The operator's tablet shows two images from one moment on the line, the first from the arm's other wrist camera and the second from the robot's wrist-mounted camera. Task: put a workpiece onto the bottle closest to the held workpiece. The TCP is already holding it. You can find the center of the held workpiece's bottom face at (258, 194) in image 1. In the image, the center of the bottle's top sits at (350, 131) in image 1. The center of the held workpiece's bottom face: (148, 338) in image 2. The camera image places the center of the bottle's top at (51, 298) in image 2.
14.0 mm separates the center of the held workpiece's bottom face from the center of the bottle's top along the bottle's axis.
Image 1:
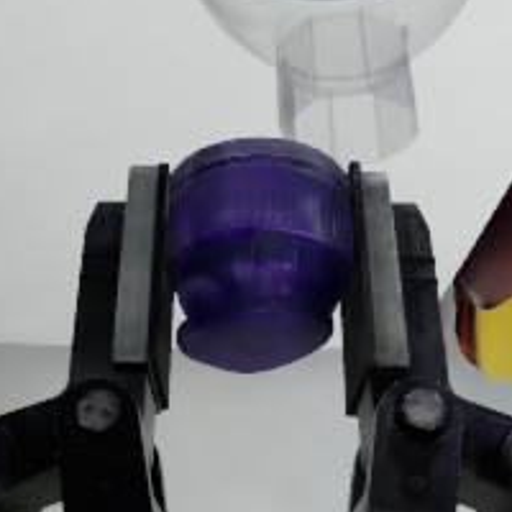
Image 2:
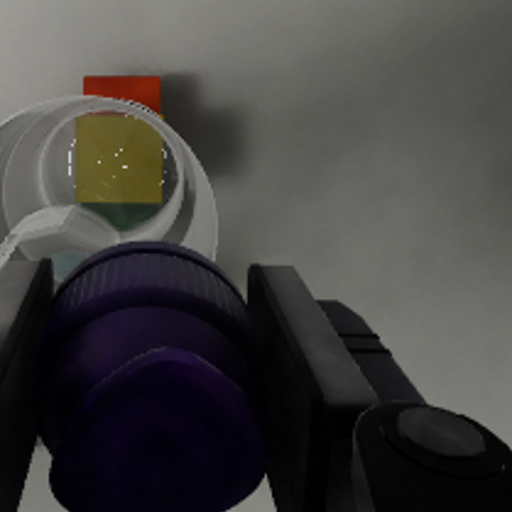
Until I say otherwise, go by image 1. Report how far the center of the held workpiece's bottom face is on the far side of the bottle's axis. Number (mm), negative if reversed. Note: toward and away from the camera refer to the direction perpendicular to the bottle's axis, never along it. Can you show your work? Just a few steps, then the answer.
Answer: Image 1: leading end at (258, 194), bottle at (350, 131)
Image 2: leading end at (148, 338), bottle at (51, 298)
Let g be the gap along the axis, d the offset away from image 1's camera, and s the offset to the right in image 1
s ≈ -16.9 mm
In image 1 it looks 9.5 mm out along the axis: 0.84 g + 0.54 d + 0.04 s = 9.5
In image 2 it looks -0.7 mm out along the axis: 0.34 g - 0.81 d + 0.47 s = -0.7
Solving: g = 14.1 mm, d = -3.0 mm
Answer: -3.0
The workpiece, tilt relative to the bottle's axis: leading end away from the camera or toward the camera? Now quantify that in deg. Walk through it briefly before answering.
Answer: If it were straight, the workpiece would be seen about 61° from end-on
It's seen about 55° from end-on
Its tail end leans 61 - 55 = 6° toward the camera, so its leading end points away from the camera
Answer: 6° away
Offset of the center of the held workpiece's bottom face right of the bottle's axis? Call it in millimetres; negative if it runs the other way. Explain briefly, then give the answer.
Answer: Leading end at (258, 194), bottle at (350, 131)
Gap along the axis ≈ 14.0 mm
Pushed straight on, it lands at (257, 126)
Its miss has a component of 92.9 px left
Scale that way ≈ 5.49 px/mm
Offset = 92.9 / 5.49 = 16.9 mm
Answer: -16.9
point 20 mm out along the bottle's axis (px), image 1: (358, 229)
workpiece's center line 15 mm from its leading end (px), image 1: (258, 270)
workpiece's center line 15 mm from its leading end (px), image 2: (149, 394)
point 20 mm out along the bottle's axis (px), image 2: (30, 341)
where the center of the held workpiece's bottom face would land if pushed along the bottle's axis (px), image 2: (147, 308)
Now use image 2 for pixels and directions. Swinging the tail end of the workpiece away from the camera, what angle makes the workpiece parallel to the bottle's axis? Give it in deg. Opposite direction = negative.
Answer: -6
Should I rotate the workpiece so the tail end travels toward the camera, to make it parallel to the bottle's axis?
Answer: yes
